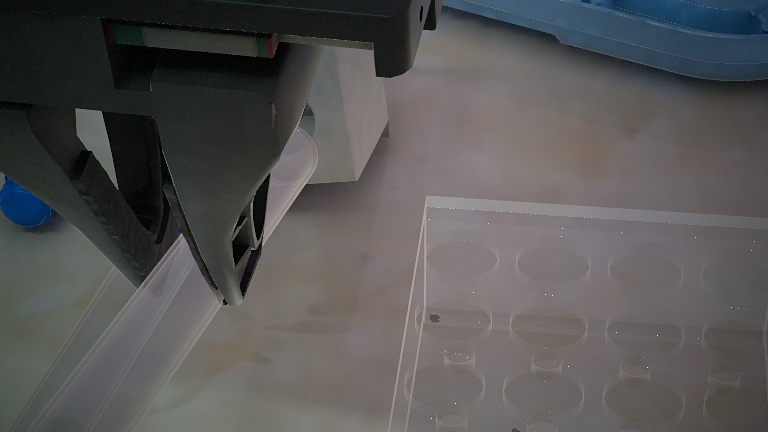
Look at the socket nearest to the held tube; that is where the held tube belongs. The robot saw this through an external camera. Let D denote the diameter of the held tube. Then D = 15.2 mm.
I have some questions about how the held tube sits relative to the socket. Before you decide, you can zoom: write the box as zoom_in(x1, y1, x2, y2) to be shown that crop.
zoom_in(170, 50, 360, 240)
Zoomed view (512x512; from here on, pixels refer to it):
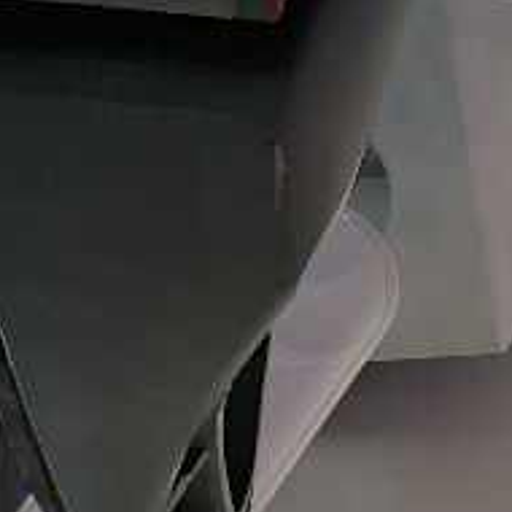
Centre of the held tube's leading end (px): (312, 281)
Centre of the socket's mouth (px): (296, 193)
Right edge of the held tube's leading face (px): (399, 288)
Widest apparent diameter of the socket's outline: 197 px
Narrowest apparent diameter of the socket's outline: 175 px
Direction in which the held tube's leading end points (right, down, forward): [0.19, -0.36, 0.91]
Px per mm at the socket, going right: 11.3
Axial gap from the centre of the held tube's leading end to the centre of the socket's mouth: 8 mm
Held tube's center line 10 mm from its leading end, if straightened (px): (284, 326)
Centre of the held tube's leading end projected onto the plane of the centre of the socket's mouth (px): (333, 246)
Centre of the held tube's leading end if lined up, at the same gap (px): (273, 226)

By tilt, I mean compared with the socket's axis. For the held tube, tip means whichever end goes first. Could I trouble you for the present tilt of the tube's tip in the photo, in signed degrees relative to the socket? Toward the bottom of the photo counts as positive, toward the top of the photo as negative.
+3°

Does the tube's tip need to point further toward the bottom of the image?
No

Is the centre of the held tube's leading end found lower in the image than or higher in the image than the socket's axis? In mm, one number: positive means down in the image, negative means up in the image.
5
